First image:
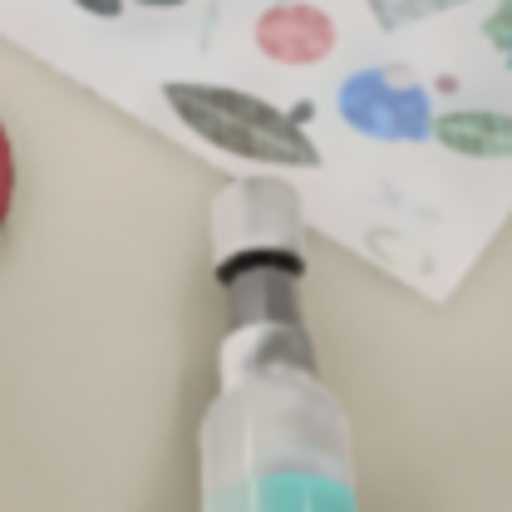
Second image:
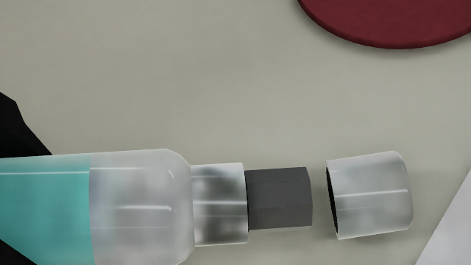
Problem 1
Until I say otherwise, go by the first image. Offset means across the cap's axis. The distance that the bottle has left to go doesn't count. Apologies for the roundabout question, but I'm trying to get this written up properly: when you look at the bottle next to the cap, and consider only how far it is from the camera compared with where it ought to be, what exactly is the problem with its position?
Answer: It's too close to the camera
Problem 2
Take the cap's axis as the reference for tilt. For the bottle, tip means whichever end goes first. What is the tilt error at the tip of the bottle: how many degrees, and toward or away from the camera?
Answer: 9° away from the camera
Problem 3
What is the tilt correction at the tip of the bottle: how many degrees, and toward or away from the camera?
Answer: 9° toward the camera
